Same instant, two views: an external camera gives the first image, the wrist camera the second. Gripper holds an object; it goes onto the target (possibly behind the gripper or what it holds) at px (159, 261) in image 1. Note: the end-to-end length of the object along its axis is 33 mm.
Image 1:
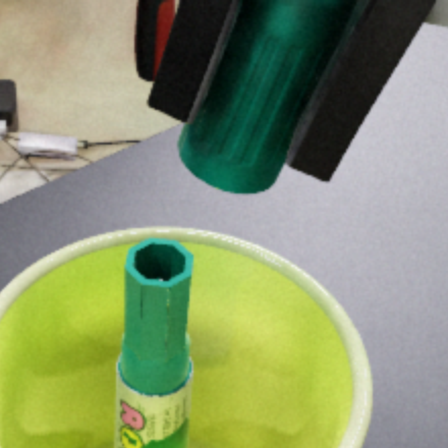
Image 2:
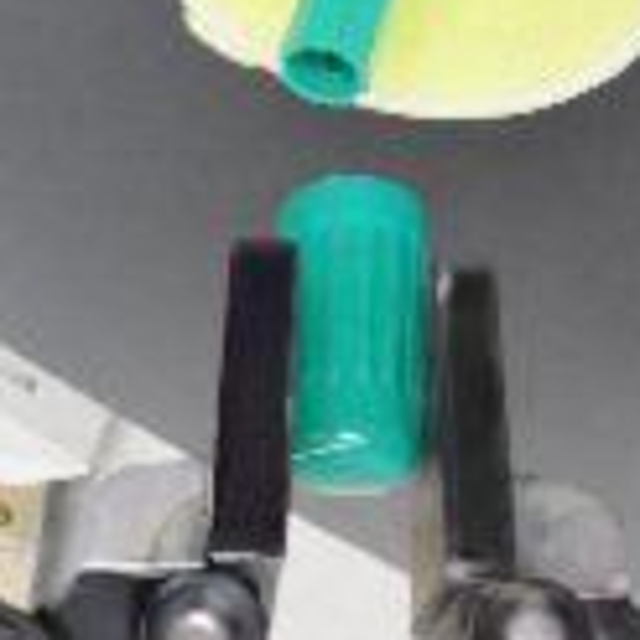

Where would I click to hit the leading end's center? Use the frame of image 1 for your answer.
[227, 157]

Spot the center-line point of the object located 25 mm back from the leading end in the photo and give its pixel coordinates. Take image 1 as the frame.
[288, 16]

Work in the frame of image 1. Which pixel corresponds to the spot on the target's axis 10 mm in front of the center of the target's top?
[161, 220]

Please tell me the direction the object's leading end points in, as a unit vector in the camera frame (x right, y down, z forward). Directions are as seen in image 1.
[-0.25, 0.56, 0.79]

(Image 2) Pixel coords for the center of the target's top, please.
[322, 73]

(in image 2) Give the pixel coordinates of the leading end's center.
[352, 218]

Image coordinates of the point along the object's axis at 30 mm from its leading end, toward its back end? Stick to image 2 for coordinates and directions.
[347, 452]

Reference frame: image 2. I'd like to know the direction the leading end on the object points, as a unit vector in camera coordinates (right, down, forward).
[0.04, -0.77, 0.63]

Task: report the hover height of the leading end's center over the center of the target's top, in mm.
23 mm

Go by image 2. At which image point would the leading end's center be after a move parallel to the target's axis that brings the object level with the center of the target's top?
[397, 75]

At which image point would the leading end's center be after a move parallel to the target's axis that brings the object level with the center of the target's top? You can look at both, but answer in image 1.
[215, 261]

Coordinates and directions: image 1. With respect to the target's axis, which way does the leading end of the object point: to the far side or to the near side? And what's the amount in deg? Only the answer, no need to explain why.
far side, 2 degrees

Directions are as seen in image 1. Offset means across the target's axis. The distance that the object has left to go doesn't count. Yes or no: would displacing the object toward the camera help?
Yes

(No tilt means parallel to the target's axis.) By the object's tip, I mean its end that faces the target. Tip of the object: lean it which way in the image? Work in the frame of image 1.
Right

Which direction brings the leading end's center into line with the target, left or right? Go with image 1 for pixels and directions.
left

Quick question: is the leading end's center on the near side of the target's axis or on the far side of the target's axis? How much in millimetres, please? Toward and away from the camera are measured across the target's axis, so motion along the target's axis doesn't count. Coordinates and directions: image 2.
near side, 4 mm

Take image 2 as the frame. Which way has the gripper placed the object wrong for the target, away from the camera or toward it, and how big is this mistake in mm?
Toward the camera, 4 mm.
